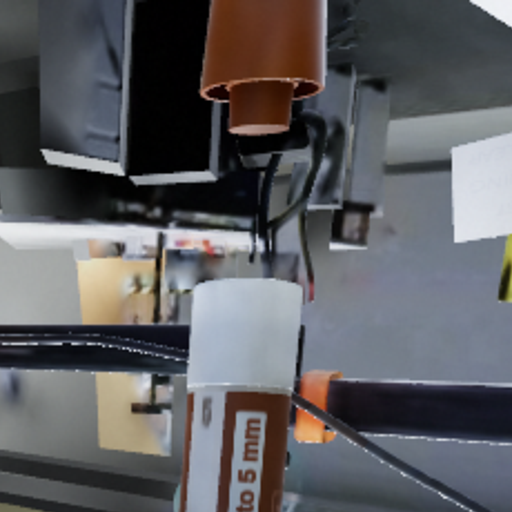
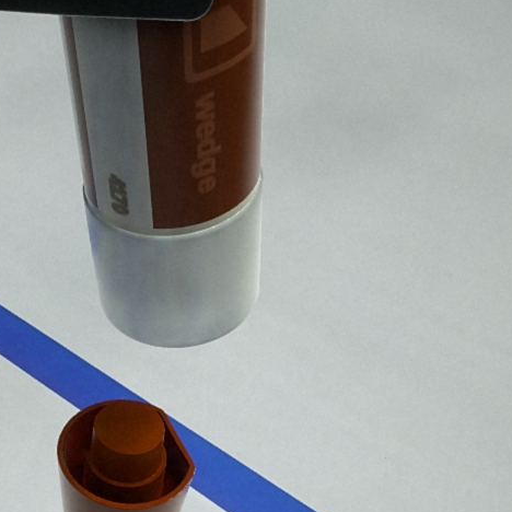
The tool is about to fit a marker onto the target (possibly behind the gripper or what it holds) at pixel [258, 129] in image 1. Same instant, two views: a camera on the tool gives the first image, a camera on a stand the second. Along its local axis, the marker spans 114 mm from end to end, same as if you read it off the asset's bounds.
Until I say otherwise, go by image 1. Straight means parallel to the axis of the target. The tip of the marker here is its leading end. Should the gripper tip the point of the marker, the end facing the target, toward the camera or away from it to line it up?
Toward the camera
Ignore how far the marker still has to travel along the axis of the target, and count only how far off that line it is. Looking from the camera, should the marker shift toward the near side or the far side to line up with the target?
Near side
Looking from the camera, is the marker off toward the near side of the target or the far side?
Far side
